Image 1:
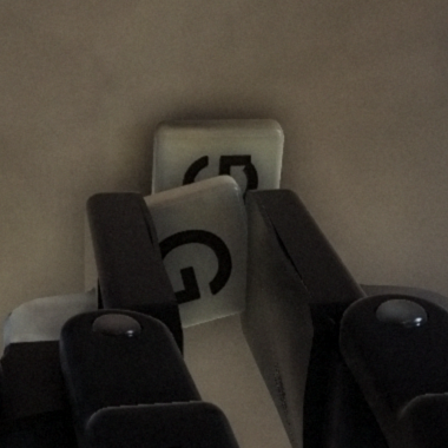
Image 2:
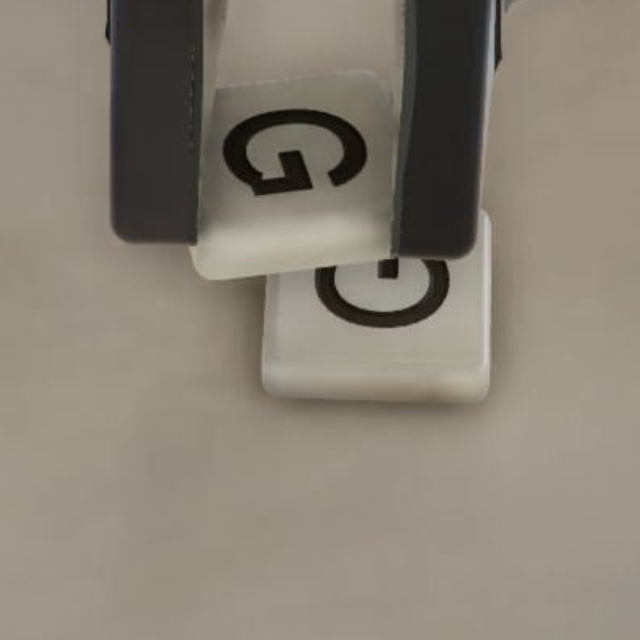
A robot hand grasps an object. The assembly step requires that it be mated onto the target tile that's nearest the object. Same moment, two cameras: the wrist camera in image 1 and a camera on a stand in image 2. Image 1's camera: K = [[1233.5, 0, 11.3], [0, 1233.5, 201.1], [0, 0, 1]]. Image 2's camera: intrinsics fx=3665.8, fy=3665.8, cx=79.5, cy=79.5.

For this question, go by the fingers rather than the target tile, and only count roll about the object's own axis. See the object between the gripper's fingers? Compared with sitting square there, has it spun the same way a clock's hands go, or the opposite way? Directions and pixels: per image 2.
It has spun the opposite way to a clock's hands, by 14°.
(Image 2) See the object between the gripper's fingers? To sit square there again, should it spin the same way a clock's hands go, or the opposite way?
It should spin the same way as a clock's hands, by 14°.
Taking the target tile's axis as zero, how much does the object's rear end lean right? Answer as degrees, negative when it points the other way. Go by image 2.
1
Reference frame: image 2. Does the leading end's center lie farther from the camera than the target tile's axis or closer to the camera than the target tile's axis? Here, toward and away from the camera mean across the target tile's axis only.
closer
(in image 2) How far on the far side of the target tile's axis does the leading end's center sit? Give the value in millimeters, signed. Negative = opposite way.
-2
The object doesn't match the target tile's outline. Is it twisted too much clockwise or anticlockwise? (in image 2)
anticlockwise
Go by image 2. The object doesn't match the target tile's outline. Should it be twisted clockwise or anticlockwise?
clockwise
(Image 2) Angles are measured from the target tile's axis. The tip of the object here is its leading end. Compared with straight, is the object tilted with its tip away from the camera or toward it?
It's tilted with its tip toward the camera.
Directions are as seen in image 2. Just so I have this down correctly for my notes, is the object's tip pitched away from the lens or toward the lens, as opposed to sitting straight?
Toward
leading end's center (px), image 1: (182, 251)
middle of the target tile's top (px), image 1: (218, 187)
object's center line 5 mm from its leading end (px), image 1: (187, 263)
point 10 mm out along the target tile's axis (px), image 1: (229, 218)
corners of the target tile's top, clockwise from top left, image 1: (157, 130), (287, 128), (276, 241), (152, 244)
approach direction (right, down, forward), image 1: [-0.01, -0.46, 0.89]
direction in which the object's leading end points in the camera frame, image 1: [-0.03, -0.30, 0.95]
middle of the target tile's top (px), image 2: (378, 283)
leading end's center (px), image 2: (290, 194)
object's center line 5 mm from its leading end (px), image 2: (291, 147)
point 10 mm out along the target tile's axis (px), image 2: (379, 208)
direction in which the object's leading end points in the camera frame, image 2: [0.01, 0.79, 0.62]
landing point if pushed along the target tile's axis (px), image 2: (290, 305)
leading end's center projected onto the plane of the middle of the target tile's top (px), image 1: (169, 204)
